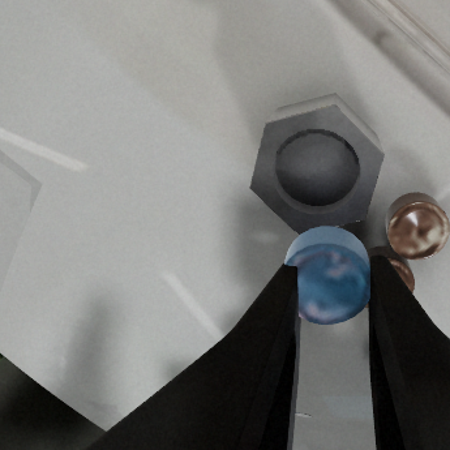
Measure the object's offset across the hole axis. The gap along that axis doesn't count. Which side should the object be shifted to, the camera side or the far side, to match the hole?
The camera side, 16 mm.
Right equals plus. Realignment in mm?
-5 mm
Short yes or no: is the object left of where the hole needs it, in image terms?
No
